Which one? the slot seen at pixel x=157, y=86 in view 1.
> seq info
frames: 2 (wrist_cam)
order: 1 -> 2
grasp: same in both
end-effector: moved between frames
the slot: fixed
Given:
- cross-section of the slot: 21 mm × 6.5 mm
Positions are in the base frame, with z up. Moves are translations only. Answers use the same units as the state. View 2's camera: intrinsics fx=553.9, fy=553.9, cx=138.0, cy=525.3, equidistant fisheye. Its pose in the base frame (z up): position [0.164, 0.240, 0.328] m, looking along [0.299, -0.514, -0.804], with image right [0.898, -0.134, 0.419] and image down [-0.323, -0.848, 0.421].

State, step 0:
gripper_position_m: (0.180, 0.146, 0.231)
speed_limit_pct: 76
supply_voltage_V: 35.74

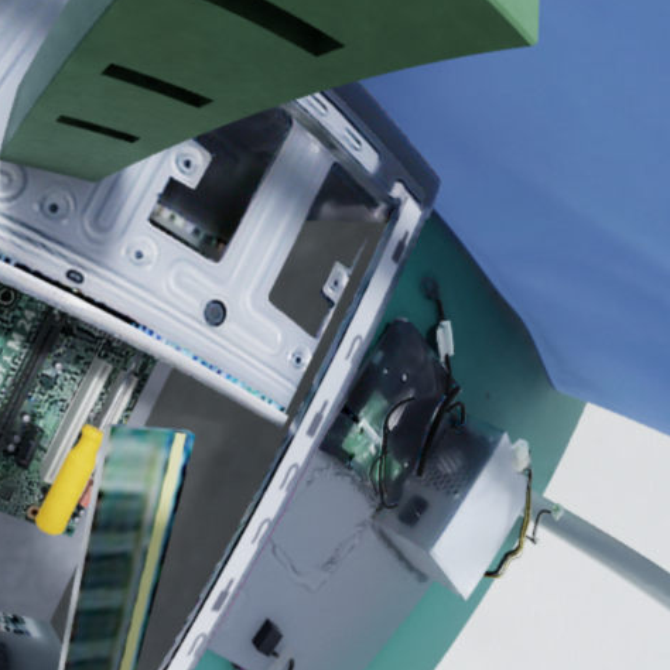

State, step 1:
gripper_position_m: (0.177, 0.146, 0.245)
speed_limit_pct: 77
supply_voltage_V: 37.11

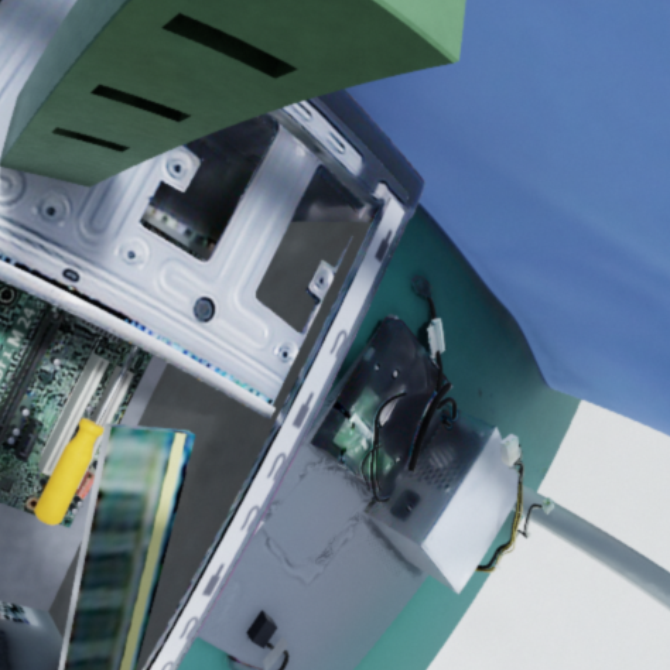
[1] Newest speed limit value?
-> 77%

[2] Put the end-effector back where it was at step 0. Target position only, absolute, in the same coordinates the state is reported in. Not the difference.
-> (0.180, 0.146, 0.231)
